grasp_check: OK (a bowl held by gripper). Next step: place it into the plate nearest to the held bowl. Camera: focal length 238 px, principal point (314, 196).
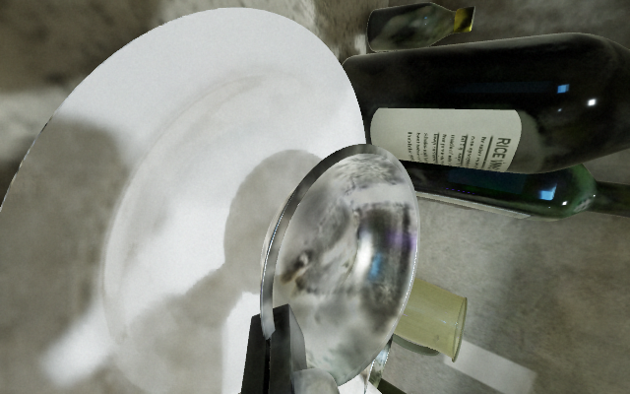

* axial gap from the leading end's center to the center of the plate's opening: 20.6 mm

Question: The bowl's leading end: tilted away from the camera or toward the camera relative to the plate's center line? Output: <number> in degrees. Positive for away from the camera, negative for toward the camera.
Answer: 18

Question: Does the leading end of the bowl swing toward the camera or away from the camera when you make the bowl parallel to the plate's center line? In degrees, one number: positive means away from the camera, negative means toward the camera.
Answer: -18
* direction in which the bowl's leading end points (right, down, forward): [-0.66, -0.09, 0.75]
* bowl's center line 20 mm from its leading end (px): (348, 257)
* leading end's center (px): (322, 247)
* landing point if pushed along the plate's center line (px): (295, 237)
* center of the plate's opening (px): (294, 237)
